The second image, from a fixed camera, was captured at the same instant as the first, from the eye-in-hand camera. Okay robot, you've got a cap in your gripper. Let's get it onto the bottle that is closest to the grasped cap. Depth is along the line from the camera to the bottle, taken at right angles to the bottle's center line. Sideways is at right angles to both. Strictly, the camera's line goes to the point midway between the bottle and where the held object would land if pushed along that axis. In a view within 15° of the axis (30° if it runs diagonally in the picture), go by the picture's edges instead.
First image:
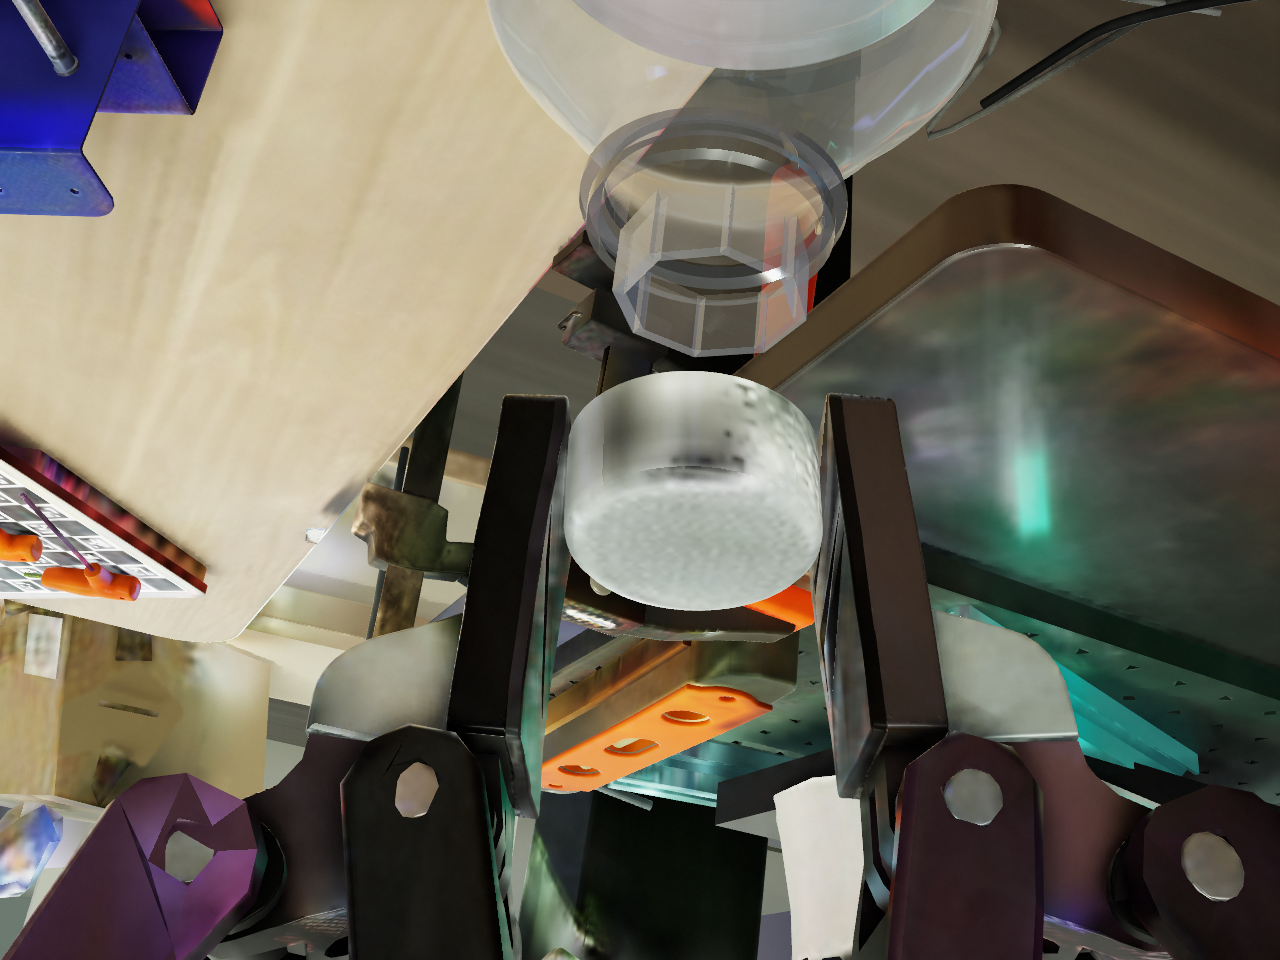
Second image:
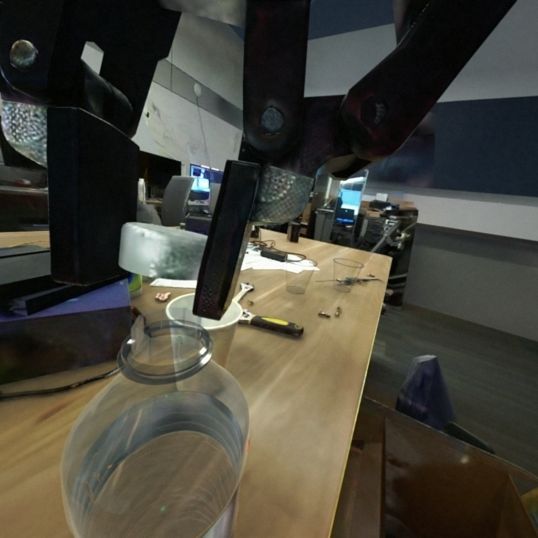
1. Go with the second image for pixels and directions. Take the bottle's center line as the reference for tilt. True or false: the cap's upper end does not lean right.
false
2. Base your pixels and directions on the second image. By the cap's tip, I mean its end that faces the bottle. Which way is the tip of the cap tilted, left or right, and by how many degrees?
Left, 6.8 degrees
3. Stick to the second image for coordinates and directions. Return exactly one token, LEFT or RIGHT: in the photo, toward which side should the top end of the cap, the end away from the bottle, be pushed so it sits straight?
LEFT
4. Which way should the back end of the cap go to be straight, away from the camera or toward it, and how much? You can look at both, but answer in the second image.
Toward the camera, 5.9 degrees.
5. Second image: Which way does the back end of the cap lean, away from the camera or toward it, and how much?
Away from the camera, 5.9 degrees.
